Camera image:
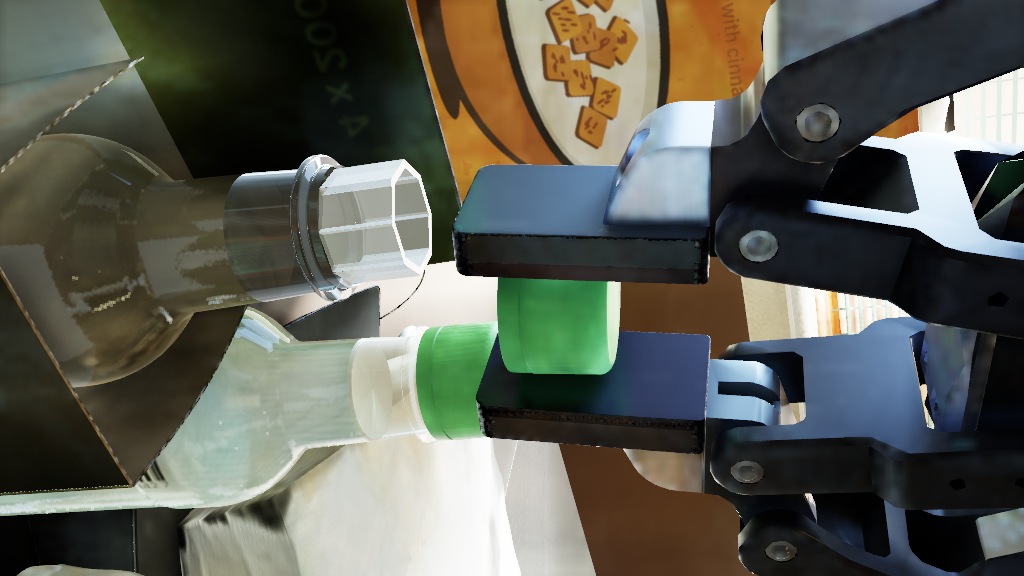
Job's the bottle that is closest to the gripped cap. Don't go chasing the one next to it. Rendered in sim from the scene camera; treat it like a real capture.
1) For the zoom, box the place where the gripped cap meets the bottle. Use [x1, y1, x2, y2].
[270, 80, 700, 510]
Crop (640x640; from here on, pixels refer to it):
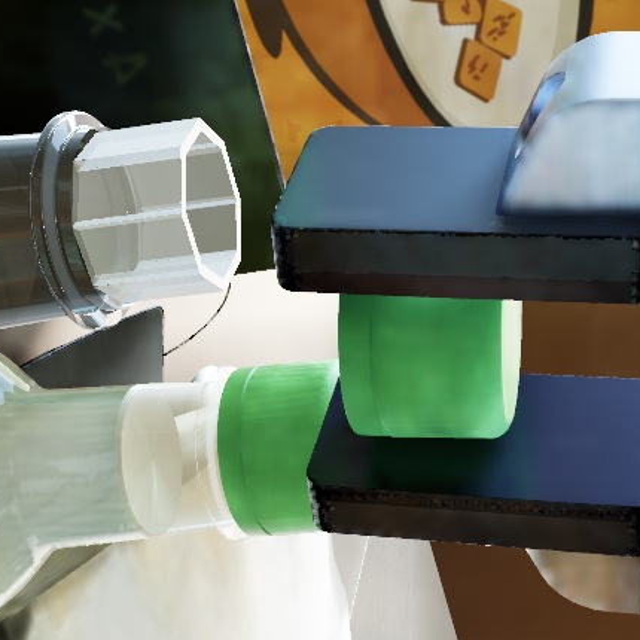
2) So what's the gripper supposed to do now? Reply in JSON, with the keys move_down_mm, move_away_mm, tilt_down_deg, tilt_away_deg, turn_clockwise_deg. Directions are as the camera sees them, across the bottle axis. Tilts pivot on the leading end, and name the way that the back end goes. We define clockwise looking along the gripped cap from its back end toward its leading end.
{"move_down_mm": -15.4, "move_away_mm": 4.3, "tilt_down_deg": -7, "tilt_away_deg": -3, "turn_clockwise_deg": 0}
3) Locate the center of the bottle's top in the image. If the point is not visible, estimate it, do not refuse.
[212, 204]
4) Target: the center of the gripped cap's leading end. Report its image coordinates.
[361, 320]
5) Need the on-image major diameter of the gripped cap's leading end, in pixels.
227
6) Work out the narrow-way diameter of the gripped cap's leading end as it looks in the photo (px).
45
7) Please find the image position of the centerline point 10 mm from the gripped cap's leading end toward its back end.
[449, 322]
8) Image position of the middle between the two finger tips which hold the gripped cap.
[312, 332]
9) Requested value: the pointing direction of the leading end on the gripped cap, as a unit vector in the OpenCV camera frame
[-0.98, -0.02, 0.20]
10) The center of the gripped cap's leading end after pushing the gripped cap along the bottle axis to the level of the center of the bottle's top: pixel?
[216, 336]
